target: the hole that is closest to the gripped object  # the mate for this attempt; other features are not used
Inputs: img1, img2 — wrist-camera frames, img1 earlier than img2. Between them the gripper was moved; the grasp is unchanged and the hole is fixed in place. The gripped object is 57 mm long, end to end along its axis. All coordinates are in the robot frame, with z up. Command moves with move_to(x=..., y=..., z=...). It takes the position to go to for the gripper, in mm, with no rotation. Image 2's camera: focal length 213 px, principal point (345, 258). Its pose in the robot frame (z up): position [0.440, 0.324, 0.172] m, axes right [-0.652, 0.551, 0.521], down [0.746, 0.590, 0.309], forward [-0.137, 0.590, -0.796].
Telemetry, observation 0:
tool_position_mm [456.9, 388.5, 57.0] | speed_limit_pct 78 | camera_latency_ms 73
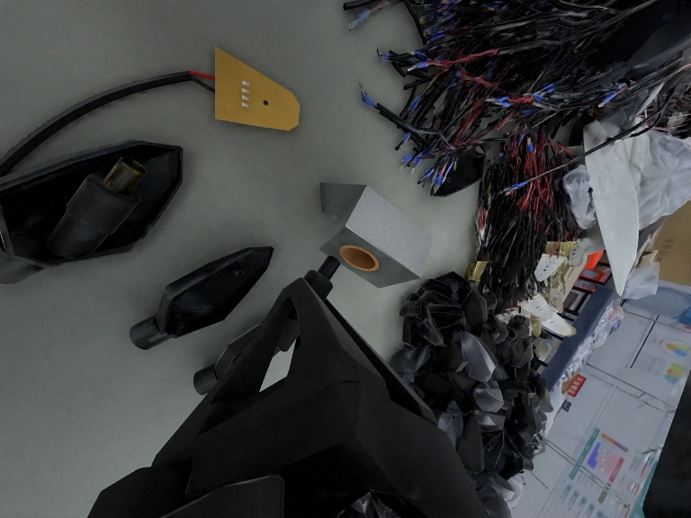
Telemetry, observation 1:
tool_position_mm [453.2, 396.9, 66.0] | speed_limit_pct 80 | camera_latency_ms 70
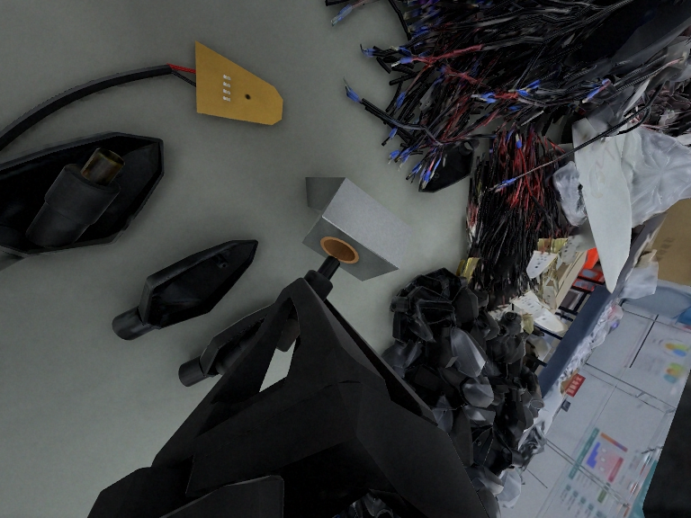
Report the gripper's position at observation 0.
[456.9, 388.5, 57.0]
